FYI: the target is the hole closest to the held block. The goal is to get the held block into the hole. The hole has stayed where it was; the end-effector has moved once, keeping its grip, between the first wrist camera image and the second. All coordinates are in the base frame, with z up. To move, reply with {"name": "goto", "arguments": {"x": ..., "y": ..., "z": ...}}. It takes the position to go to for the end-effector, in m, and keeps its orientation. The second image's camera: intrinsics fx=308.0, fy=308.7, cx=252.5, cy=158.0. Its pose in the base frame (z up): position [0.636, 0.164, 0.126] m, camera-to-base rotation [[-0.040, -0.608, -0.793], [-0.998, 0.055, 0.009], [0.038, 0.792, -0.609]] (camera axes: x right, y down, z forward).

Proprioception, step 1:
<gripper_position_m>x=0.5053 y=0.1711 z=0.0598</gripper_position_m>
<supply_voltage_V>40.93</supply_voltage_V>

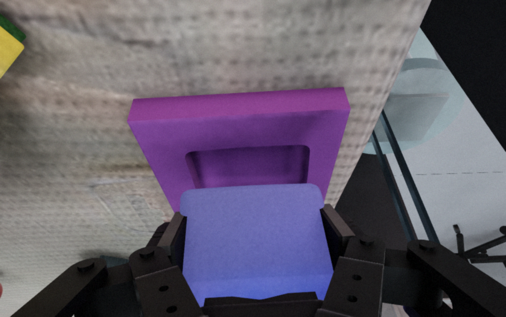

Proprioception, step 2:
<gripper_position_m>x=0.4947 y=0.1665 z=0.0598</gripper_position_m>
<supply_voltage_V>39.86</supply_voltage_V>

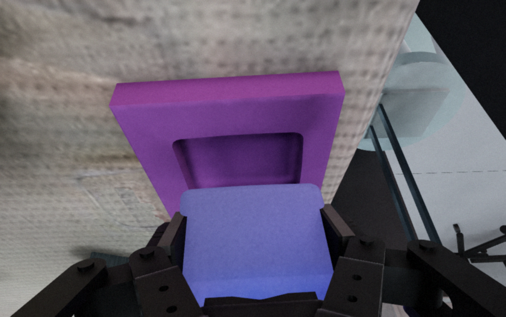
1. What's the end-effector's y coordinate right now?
0.1665 m
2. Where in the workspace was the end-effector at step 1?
x=0.5053 y=0.1711 z=0.0598
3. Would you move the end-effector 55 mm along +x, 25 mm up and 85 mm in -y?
{"name": "goto", "arguments": {"x": 0.5497, "y": 0.0815, "z": 0.0848}}
